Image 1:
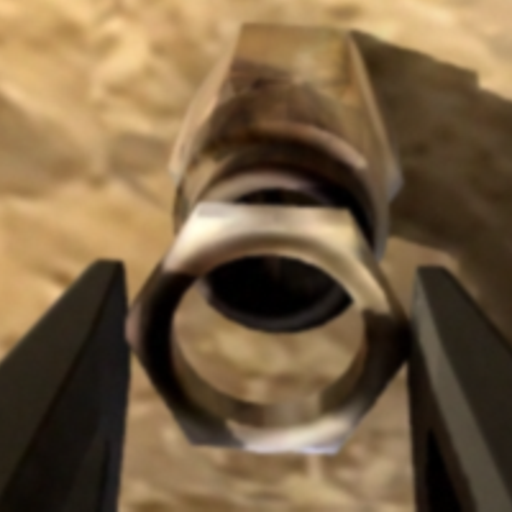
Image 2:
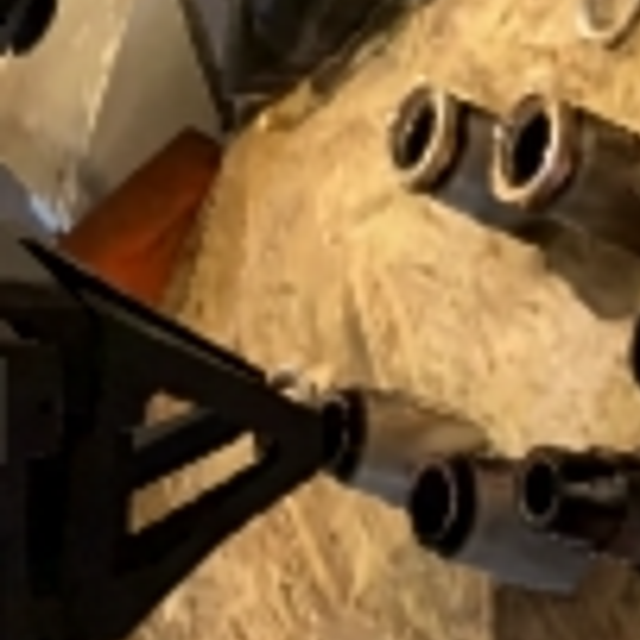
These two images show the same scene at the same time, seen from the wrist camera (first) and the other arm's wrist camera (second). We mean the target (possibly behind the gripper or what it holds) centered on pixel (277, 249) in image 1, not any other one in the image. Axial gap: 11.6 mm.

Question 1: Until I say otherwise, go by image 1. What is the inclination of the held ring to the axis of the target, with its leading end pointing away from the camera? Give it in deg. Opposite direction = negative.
0.5
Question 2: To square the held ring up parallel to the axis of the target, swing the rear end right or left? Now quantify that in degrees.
left, 2.1 degrees
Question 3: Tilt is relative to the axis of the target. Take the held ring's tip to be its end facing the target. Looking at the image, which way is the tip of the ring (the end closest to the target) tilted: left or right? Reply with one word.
left
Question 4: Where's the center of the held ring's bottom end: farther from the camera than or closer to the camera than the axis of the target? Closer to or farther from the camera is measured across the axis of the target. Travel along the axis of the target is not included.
farther
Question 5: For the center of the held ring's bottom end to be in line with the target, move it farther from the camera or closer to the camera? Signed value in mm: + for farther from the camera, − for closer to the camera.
-2
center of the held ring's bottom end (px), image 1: (268,321)
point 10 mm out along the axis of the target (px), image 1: (273,296)
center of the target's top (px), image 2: (330,430)
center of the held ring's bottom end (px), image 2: (291,426)
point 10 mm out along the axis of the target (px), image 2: (299,421)
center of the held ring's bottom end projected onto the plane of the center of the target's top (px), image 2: (327,436)
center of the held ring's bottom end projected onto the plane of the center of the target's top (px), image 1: (274,264)
